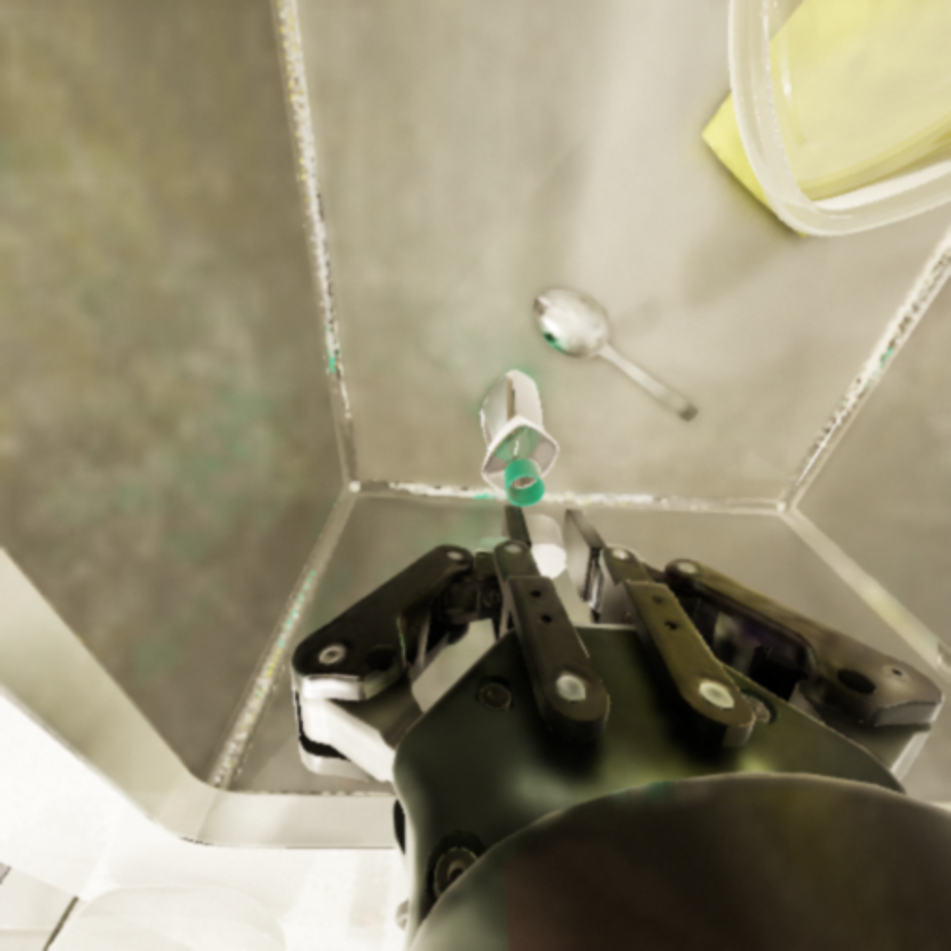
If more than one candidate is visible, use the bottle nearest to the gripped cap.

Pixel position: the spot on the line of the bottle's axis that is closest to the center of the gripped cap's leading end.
(532, 529)
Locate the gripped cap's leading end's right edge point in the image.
(559, 529)
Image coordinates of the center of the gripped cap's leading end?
(534, 534)
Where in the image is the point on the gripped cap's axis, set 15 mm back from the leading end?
(539, 558)
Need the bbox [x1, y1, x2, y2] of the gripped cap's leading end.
[508, 514, 559, 552]
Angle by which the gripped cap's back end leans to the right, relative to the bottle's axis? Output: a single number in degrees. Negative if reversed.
1
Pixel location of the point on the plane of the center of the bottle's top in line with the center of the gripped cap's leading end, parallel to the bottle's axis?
(526, 495)
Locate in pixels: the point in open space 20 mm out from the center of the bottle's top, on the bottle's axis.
(529, 515)
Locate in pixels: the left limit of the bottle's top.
(505, 494)
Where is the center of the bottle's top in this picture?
(525, 490)
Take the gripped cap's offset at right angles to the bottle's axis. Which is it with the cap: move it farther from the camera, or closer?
Move it closer to the camera, 3 mm.
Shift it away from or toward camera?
Toward
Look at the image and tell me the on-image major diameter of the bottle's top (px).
39 px
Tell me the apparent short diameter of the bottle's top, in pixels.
31 px
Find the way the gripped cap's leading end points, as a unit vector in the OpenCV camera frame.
[-0.03, -0.56, 0.83]
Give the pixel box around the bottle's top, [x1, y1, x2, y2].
[505, 474, 544, 506]
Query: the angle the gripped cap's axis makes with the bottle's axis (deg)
2 degrees
